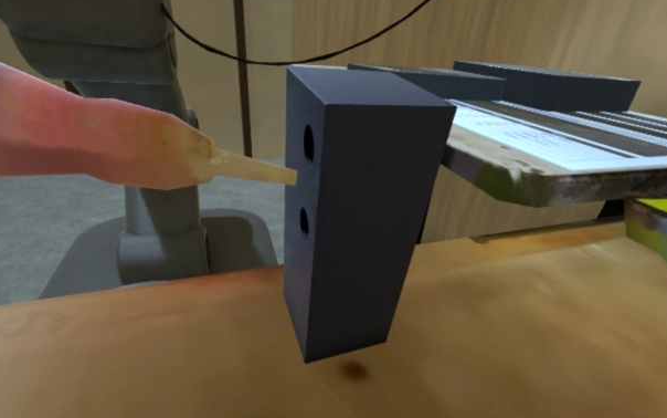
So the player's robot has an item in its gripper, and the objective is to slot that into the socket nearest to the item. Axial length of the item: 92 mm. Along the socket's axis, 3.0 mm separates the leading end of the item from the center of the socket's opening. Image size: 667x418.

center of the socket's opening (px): (308, 145)
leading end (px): (296, 177)
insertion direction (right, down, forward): [0.92, -0.12, 0.36]
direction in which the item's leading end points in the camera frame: [0.96, 0.12, 0.25]
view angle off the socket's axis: 74°
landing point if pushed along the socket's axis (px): (308, 177)
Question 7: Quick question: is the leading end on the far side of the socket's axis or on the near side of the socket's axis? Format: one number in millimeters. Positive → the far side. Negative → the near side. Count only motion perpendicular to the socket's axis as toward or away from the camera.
2
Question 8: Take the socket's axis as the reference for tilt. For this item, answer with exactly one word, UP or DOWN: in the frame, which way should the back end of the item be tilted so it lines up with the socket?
DOWN
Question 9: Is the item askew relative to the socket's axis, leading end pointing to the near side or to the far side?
near side
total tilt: 16°
